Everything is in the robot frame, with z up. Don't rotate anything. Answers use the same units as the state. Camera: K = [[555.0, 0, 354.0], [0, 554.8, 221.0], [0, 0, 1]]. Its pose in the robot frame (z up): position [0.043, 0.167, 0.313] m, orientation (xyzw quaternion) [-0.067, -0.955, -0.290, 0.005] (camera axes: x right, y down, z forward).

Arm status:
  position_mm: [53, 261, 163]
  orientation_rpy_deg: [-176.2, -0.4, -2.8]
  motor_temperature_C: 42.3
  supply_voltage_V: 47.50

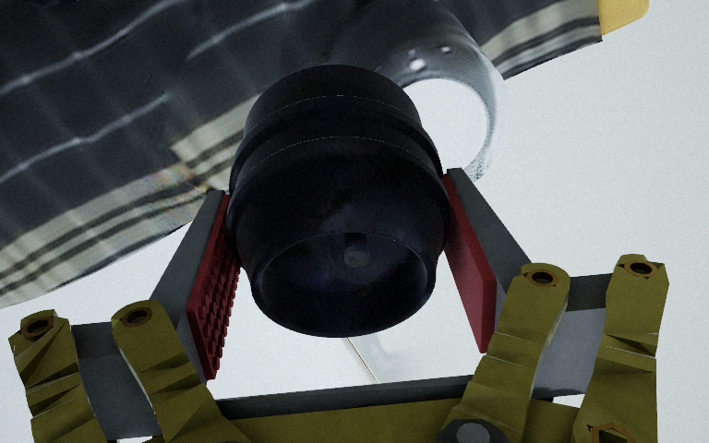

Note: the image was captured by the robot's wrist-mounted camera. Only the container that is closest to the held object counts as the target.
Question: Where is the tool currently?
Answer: [53, 261, 163]
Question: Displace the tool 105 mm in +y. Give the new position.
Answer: [53, 366, 163]
